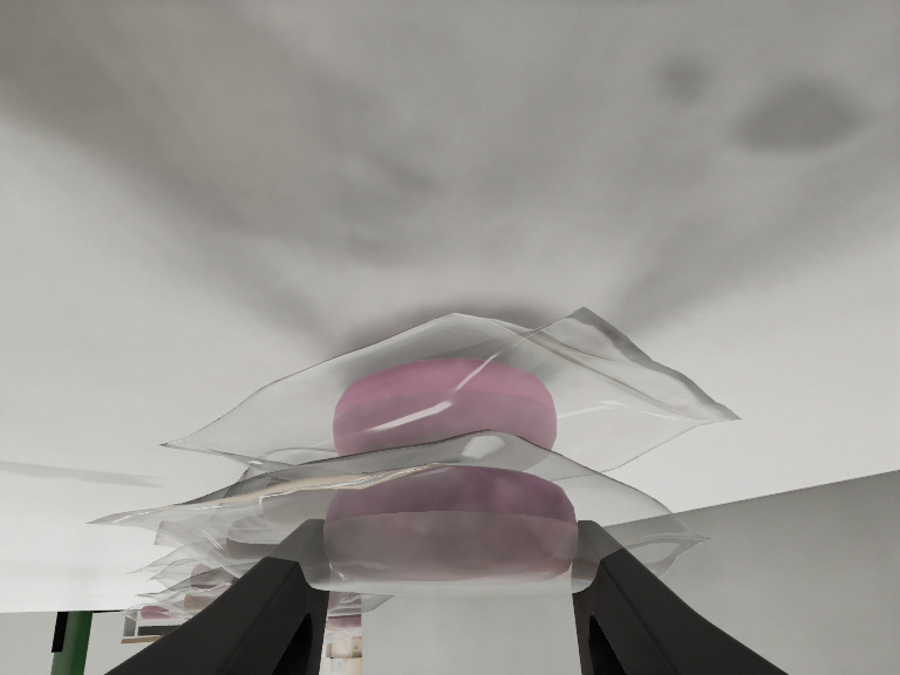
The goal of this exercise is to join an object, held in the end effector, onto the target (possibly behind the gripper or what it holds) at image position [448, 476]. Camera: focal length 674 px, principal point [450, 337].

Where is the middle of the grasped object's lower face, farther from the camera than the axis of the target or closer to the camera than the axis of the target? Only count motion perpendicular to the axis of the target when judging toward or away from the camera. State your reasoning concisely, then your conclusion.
Leading end at [452, 476], target at [448, 476]
Gap along the axis ≈ 1.3 mm
Pushed straight on, it lands at [451, 468]
Its miss has a component of 8.0 px closer to the camera
Scale that way ≈ 1.2 px/mm
Offset = 8.0 / 1.2 = 6.7 mm
So: closer
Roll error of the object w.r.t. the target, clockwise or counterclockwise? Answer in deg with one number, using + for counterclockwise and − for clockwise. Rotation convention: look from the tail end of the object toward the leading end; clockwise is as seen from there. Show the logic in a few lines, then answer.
Across its leading end, its midline runs from [345, 492] to [588, 456]
Matched to the target, that would run from [348, 493] to [585, 454]
So it's rolled about 2° clockwise
So: -2
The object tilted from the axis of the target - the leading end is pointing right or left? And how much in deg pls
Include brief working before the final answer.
Leading end at [452, 476]
10 mm back along its center line: [452, 536]
If it were straight, that would be at [455, 536]
The difference has a component of 3.2 px left
At about 6.02 px/mm, that's 3.2 / 6.02 = 0.5 mm
Its tail end leans asin(0.5 / 10) = 3° that way, so its leading end points right
So: 3° right
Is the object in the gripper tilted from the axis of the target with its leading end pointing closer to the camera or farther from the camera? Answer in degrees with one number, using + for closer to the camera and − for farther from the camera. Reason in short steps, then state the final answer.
Leading end at [452, 476]
10 mm back along its center line: [452, 536]
If it were straight, that would be at [455, 536]
The difference has a component of 0.0 px closer to the camera
At about 0.76 px/mm, that's 0.0 / 0.76 = 0.0 mm
Its tail end leans asin(0.0 / 10) = 0° that way
So: 0
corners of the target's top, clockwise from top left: [254, 481], [472, 423], [627, 473], [434, 508]
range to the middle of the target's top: 12.5 cm
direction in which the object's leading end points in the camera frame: [0.00, -0.92, 0.40]
